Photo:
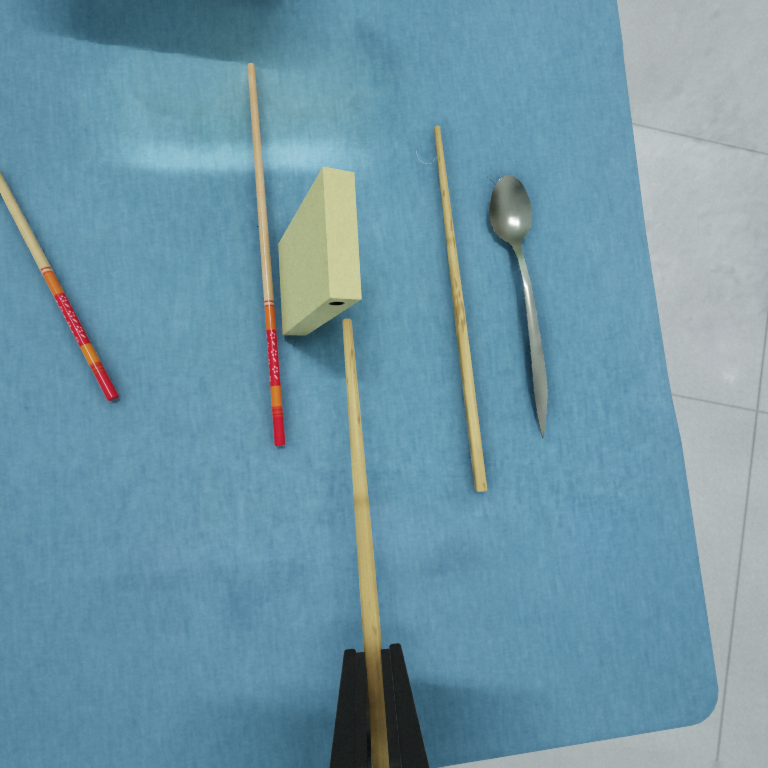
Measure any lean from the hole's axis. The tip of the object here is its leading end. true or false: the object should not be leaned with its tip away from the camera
true

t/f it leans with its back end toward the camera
true

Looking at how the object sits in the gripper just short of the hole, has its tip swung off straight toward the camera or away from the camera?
Its tip has swung 10.5° away from the camera.

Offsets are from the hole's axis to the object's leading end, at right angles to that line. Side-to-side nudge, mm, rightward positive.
-4 mm

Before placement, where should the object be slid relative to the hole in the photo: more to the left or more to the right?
It should be slid more to the left.

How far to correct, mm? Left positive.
4 mm
